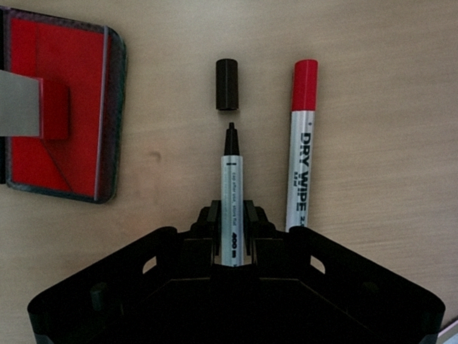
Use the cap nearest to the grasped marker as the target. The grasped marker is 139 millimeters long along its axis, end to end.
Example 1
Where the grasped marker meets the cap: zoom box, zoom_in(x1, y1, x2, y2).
zoom_in(210, 80, 310, 180)
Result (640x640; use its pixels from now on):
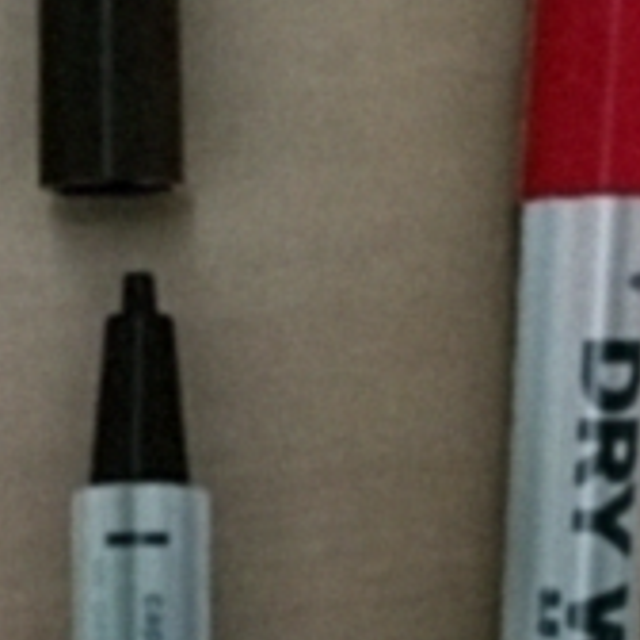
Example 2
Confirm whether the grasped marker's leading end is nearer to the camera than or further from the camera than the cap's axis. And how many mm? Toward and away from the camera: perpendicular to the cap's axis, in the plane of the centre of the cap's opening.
Can't tell exactly from this view: somewhere between 2.0 mm nearer and 14.0 mm further. I'd look again from closer, or from another side.
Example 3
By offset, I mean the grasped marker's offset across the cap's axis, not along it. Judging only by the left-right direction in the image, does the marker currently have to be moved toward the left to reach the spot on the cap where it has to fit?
Yes
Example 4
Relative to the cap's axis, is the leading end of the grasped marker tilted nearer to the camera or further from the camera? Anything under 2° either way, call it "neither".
further
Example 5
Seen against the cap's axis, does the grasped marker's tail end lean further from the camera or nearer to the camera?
nearer
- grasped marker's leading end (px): (138, 275)
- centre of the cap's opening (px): (112, 189)
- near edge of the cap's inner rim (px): (111, 181)
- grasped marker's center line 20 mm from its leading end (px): (139, 449)
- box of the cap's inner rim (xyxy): [48, 181, 175, 195]
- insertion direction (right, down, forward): [-0.02, -0.98, -0.18]
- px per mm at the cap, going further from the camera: 1.0
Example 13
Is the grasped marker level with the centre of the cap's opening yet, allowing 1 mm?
no
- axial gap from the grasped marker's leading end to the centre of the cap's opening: 9.3 mm
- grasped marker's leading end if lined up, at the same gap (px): (113, 274)
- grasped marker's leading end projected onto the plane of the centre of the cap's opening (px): (137, 190)
